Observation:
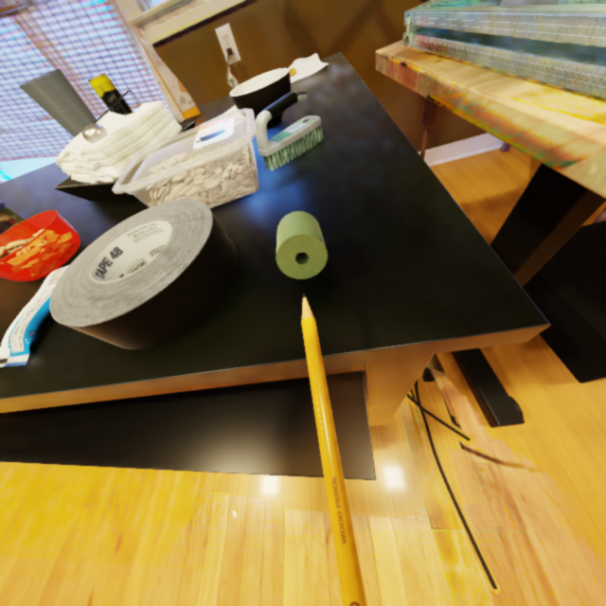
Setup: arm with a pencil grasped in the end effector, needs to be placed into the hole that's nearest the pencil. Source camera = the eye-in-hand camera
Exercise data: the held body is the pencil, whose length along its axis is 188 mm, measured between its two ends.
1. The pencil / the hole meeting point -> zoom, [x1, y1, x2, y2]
[240, 230, 370, 360]
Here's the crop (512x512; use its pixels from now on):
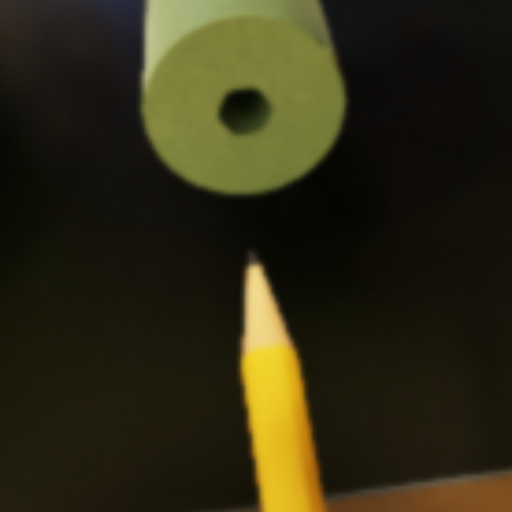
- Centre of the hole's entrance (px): x=245, y=111
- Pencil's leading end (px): x=251, y=250
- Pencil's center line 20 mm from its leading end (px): x=272, y=377
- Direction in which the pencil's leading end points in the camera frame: [-0.14, -0.88, 0.46]
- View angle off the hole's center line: 31°
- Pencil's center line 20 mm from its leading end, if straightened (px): x=262, y=349
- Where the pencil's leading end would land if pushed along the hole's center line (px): x=238, y=132
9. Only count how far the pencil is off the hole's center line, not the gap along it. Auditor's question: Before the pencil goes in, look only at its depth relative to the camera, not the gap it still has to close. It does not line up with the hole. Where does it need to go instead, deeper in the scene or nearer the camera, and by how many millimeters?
Nearer the camera, 4 mm
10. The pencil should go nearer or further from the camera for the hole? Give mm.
Nearer, 4 mm.
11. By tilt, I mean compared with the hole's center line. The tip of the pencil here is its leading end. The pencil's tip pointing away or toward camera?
toward
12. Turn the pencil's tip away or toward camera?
away
